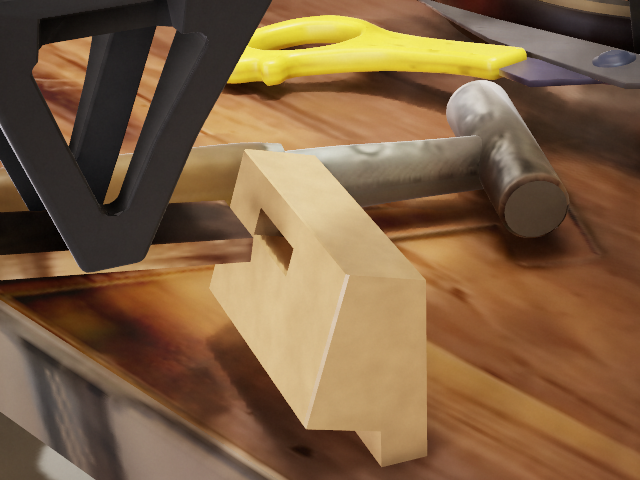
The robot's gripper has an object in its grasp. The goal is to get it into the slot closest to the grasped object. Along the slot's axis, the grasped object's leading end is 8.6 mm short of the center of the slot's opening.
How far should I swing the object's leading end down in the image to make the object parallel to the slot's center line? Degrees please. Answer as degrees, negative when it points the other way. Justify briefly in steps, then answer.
Leading end at [238, 230]
50 mm back along its center line: [26, 243]
If it were straight, that would be at [29, 214]
The difference has a component of 29.1 px down in the image
At about 4.55 px/mm, that's 29.1 / 4.55 = 6.4 mm
Its rear end leans asin(6.4 / 50) = 7° that way, so its leading end points up in the image
Answer: 7
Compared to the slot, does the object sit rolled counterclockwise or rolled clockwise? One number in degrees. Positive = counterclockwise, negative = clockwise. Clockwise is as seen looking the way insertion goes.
1
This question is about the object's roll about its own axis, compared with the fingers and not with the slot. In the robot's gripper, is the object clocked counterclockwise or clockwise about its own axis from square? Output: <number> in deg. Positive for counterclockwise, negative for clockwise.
1
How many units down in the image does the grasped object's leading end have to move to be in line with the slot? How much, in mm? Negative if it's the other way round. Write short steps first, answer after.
Leading end at [238, 230], slot at [273, 241]
Gap along the axis ≈ 8.6 mm
Pushed straight in, it lands at [272, 233]
Its miss has a component of 8.4 px up in the image
Scale that way ≈ 4.31 px/mm
Offset = 8.4 / 4.31 = 1.9 mm
Answer: 1.9
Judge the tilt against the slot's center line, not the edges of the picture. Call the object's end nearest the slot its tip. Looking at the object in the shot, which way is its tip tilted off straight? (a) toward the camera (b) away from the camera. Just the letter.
a
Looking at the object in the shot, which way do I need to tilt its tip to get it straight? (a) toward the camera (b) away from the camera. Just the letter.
b
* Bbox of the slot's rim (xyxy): [253, 207, 293, 276]
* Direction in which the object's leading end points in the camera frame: [0.92, -0.06, 0.40]
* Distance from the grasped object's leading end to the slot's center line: 2.1 mm
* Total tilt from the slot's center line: 8°
